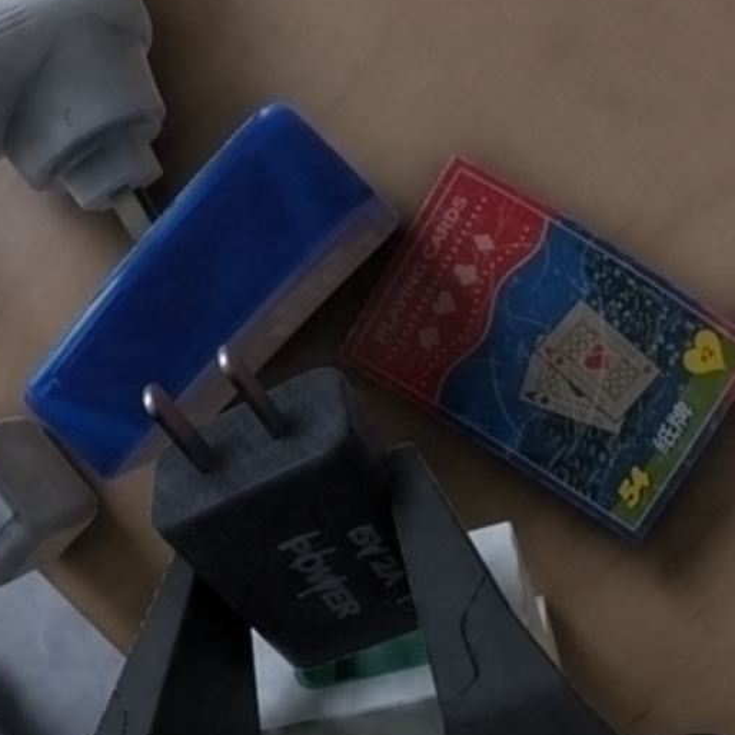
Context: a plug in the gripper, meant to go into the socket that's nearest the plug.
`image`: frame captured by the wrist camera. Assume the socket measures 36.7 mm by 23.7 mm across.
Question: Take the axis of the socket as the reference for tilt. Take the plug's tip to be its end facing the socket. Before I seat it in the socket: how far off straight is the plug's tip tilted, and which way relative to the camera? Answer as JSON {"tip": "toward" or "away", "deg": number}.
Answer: {"tip": "away", "deg": 6}
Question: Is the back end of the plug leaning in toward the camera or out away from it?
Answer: toward
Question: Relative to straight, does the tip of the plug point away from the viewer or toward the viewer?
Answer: away
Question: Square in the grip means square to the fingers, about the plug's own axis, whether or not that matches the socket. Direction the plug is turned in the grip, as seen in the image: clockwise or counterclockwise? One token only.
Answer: counterclockwise
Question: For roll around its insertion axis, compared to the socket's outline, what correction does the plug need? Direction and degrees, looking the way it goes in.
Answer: Clockwise 5°
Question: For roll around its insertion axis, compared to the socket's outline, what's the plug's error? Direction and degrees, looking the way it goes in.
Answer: Counterclockwise 5°
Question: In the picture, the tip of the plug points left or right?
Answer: right
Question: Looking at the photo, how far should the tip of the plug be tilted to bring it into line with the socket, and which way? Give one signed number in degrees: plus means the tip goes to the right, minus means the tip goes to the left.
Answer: -7°
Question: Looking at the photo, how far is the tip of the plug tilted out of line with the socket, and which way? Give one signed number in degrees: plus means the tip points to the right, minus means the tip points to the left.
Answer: 7°
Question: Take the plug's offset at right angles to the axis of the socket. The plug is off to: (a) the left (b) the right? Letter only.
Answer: a
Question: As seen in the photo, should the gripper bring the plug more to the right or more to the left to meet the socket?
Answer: It should bring it more to the right.
